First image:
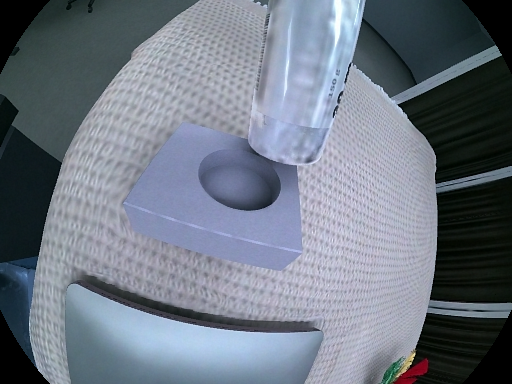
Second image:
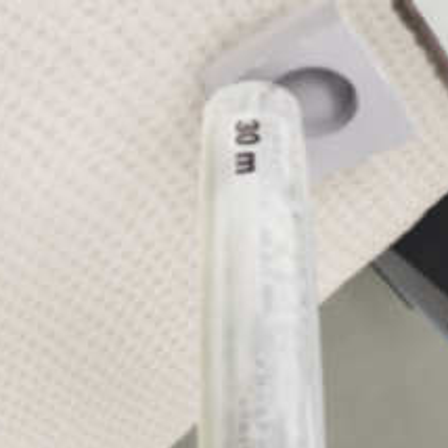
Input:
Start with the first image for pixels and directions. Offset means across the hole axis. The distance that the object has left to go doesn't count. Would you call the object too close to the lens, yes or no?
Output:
No
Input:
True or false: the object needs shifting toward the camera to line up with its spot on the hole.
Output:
True
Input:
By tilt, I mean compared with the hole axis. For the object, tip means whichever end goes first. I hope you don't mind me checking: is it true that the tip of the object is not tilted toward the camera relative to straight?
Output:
No
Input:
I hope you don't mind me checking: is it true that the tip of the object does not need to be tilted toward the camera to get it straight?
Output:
Yes
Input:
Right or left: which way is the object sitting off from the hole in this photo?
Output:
right
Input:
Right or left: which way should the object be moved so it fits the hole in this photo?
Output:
left
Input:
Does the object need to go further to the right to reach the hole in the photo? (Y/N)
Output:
N
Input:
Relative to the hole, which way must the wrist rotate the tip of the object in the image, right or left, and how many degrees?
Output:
Left, 10 degrees
